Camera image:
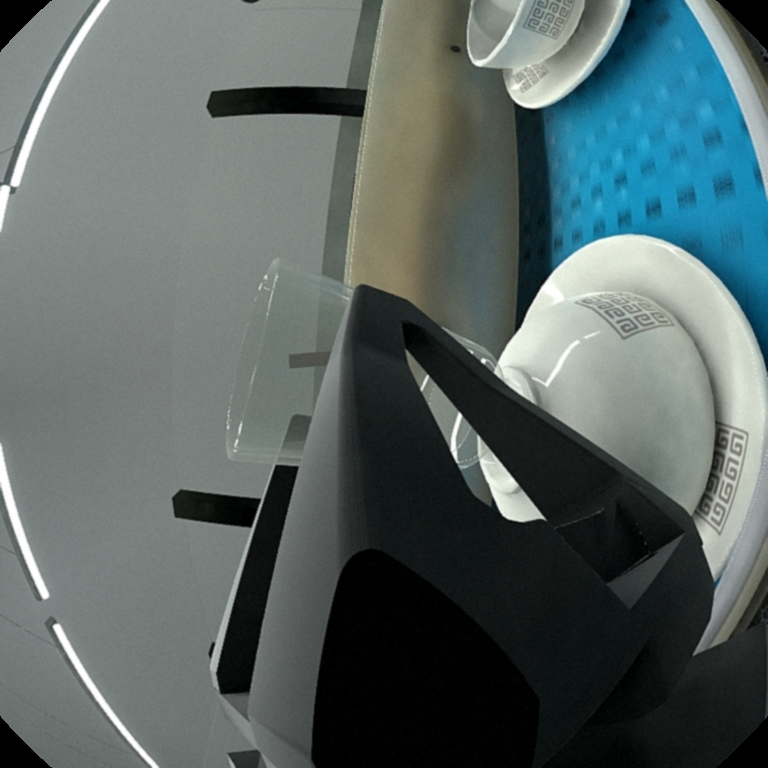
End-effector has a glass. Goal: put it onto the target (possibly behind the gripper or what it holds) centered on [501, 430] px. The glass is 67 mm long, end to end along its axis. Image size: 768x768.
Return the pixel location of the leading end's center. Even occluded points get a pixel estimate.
(461, 407)
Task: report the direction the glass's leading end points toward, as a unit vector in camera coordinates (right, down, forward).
[0.86, 0.21, 0.47]
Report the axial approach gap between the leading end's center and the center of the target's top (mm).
18.8 mm
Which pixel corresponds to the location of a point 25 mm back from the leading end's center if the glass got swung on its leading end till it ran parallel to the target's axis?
(383, 404)
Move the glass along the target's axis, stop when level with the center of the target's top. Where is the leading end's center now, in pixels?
(513, 409)
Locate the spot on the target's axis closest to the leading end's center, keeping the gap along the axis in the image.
(452, 429)
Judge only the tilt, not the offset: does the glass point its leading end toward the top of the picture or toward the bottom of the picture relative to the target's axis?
Down
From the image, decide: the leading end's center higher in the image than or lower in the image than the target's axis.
Higher
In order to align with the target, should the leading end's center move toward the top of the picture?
No
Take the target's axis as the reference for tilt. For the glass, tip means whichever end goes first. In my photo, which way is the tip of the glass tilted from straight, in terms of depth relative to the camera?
Away from the camera
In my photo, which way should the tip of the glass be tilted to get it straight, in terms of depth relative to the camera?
Toward the camera
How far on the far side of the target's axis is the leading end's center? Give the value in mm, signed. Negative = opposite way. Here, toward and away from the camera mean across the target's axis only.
-8.3
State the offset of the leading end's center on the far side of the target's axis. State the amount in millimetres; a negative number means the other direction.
-8.3
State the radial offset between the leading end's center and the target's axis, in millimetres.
11.1 mm
